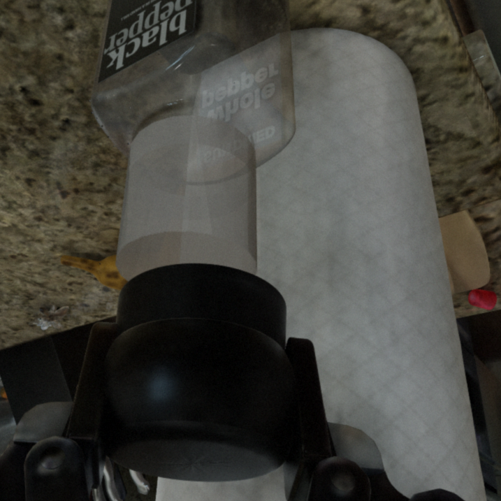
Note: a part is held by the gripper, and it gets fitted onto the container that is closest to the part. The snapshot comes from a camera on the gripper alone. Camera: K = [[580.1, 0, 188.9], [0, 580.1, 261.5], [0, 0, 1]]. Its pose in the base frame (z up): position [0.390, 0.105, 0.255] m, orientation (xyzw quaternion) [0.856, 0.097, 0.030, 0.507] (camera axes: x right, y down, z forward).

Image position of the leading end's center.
[201, 308]
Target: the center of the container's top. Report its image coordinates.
[186, 268]
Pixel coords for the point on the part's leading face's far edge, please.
[198, 343]
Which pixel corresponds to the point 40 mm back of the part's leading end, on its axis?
[192, 450]
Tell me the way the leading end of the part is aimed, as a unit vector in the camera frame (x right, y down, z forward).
[0.07, -0.84, 0.55]
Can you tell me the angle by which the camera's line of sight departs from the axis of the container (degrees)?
62 degrees
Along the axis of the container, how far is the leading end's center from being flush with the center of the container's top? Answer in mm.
13 mm
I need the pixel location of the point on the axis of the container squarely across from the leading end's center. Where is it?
[183, 307]
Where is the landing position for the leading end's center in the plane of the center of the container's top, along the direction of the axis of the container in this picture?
[203, 269]
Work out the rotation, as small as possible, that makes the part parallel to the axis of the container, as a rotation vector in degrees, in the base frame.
[4, 2, 0]
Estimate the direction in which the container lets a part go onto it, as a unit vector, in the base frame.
[0.00, 0.00, -1.00]
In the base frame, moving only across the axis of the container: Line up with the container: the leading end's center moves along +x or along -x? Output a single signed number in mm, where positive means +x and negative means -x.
-5
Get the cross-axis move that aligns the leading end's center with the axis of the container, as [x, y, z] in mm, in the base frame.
[-5.0, -1.0, 0.0]
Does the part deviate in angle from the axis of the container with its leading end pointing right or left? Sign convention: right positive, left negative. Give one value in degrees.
1
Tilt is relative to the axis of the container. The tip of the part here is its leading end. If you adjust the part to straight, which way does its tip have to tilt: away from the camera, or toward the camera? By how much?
Toward the camera, 4 degrees
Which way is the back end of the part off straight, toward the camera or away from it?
Toward the camera, by 4°.
